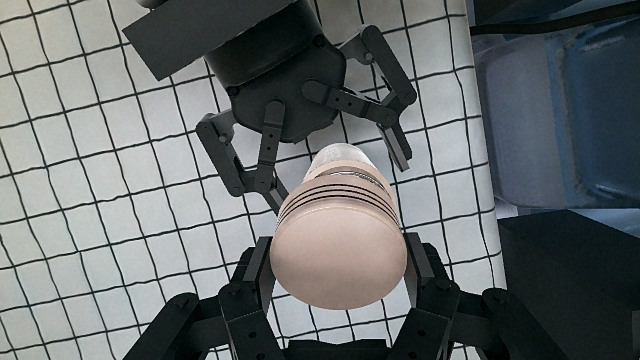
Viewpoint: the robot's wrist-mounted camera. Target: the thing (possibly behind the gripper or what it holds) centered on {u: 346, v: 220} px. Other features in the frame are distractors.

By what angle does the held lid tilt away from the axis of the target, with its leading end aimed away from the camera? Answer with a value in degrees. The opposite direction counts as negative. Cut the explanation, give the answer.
-19
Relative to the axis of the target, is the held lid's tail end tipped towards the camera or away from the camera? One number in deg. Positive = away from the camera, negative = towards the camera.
19
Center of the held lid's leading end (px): x=337, y=227
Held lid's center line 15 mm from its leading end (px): x=337, y=246
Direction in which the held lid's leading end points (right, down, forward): [0.04, -0.49, 0.87]
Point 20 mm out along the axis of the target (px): x=347, y=231
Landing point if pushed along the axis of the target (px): x=337, y=220
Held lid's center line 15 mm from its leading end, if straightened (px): x=338, y=237
